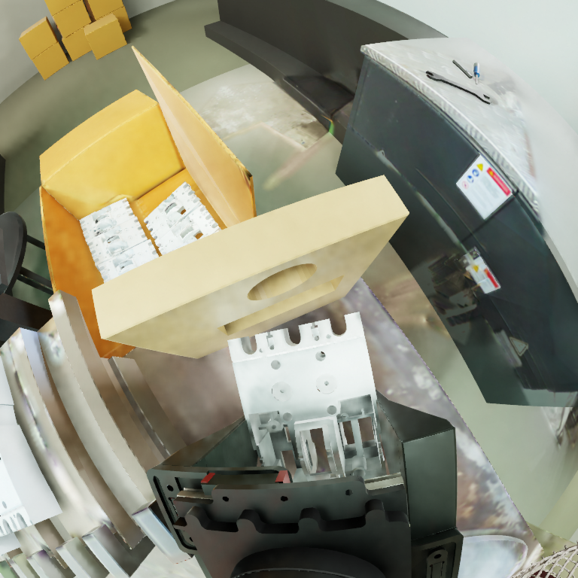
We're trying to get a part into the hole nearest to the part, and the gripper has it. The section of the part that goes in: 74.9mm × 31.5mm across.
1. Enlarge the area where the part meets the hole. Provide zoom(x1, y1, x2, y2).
zoom(130, 260, 420, 550)
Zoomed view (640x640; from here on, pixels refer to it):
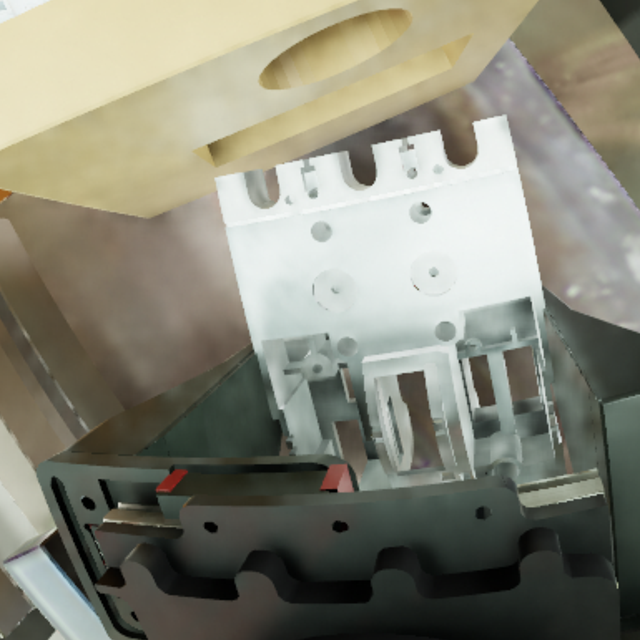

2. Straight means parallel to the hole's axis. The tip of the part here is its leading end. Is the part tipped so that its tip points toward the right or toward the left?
Its tip points toward the right.

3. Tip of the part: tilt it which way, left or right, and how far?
12° to the left

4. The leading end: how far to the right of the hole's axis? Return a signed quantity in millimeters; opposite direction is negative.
2.4

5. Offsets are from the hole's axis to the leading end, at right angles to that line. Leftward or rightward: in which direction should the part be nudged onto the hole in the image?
Leftward

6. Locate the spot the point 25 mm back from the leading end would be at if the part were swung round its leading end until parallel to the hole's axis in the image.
[403, 232]

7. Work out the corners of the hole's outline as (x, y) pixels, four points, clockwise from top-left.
[191, 150], [474, 32], [452, 68], [215, 167]

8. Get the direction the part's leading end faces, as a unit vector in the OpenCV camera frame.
[-0.21, -0.97, 0.14]

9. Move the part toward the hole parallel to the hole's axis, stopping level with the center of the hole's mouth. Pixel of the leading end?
[345, 103]

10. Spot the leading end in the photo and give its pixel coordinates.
[364, 147]

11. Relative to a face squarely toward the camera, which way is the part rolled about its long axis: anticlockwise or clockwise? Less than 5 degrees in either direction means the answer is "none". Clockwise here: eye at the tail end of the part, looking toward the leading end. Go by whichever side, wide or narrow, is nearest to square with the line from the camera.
anticlockwise

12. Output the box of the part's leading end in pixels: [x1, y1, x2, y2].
[214, 114, 505, 177]

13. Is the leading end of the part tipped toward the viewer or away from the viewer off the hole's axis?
toward

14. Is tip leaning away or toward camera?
toward

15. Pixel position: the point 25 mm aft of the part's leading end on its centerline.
[384, 237]

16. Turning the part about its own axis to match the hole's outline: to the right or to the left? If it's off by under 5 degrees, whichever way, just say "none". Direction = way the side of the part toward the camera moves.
right

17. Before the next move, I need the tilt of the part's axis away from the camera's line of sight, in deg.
90

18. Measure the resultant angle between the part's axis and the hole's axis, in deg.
14
